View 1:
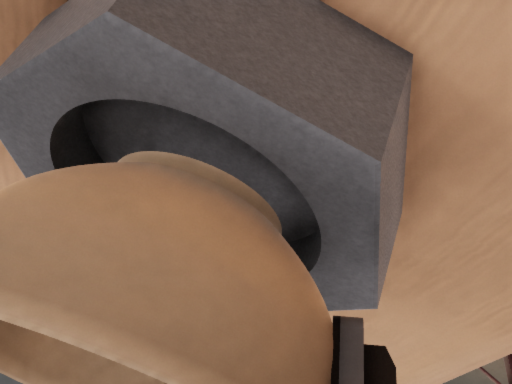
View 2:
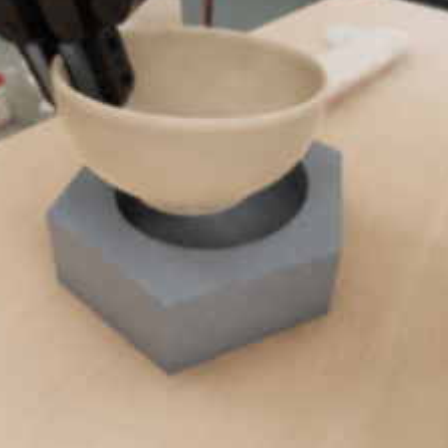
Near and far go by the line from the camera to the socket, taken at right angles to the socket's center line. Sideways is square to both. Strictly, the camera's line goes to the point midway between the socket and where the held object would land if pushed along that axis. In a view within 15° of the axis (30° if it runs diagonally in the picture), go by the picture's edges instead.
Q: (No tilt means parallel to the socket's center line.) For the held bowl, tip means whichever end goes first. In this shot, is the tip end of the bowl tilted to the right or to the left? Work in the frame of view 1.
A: It's tilted to the left.
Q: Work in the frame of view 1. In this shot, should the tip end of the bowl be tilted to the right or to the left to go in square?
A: It should be tilted to the right.
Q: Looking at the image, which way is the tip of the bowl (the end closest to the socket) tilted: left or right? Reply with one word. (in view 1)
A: left
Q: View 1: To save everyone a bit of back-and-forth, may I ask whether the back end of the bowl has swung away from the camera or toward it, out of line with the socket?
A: Away
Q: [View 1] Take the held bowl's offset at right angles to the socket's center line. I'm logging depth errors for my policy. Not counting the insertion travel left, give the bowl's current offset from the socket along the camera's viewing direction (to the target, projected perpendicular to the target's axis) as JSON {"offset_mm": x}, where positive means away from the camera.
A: {"offset_mm": -9.1}
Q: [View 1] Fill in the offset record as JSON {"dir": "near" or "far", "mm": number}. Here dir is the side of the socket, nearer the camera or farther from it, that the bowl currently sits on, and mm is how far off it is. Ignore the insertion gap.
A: {"dir": "near", "mm": 9.1}
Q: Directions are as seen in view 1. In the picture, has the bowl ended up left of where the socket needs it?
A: No
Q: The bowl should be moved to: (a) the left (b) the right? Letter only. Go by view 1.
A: a
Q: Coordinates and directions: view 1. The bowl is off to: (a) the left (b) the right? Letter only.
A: b
